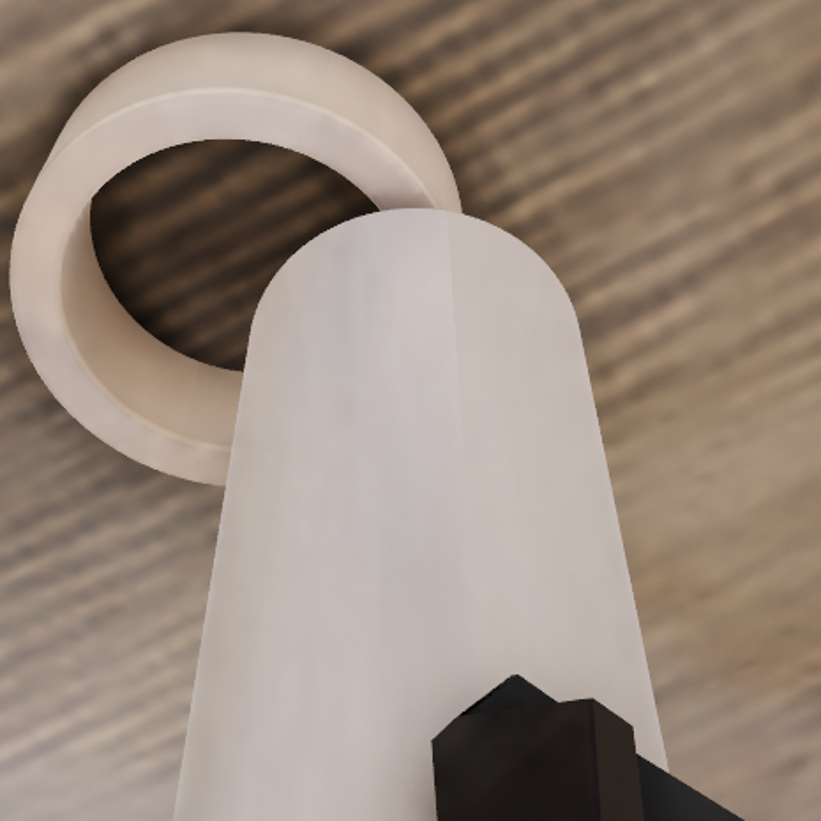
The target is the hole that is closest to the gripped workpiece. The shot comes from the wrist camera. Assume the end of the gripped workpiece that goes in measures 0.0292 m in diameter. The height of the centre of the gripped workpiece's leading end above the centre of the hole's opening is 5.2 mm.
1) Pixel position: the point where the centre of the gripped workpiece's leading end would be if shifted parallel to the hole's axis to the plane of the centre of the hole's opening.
(416, 329)
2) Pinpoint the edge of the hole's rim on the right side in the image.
(414, 329)
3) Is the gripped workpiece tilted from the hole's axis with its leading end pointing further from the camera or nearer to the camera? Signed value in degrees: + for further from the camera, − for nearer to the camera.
1
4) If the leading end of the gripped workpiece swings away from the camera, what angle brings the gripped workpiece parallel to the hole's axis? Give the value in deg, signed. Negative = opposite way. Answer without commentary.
-1
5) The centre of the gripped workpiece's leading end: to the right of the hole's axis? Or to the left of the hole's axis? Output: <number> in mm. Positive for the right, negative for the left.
16
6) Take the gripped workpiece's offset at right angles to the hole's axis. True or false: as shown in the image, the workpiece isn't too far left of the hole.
True
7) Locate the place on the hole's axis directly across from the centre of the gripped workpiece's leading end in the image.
(231, 334)
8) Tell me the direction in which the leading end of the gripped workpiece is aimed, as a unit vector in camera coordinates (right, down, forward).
[-0.04, -0.52, 0.86]
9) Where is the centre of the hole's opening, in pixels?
(237, 305)
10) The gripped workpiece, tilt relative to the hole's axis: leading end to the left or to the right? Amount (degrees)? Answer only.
left, 1°
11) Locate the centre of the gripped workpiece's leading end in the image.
(415, 358)
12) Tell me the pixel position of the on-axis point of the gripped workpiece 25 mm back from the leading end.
(418, 523)
